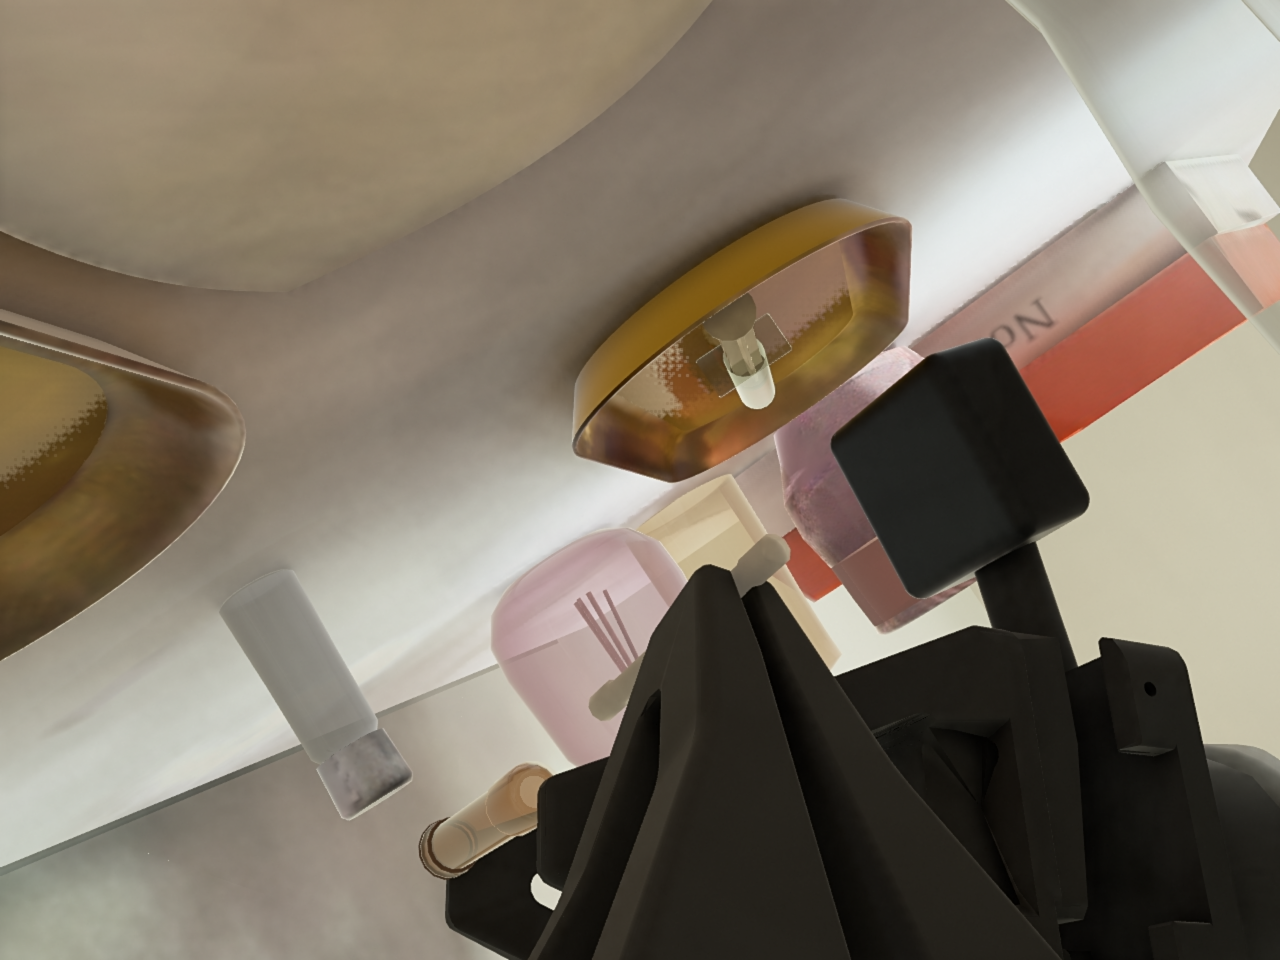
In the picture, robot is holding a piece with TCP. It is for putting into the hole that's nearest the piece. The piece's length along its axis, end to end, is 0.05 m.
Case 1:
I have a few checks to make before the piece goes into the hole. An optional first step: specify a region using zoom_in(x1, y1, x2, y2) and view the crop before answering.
zoom_in(490, 670, 690, 870)
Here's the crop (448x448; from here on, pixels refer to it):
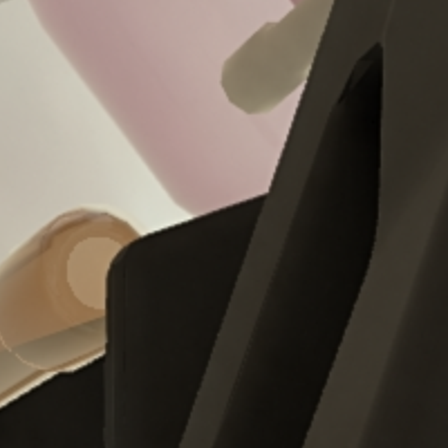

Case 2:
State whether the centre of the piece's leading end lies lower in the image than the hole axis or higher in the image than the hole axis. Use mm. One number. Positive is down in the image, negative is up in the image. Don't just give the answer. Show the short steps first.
Leading end at (251, 82), hole at (100, 273)
Gap along the axis ≈ 24.6 mm
Pushed straight in, it lands at (119, 202)
Its miss has a component of 73.4 px up in the image
Scale that way ≈ 14.93 px/mm
Offset = 73.4 / 14.93 = 4.9 mm
Answer: -4.9
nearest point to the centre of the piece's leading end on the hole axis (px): (232, 159)
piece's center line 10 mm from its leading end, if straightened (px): (314, 25)
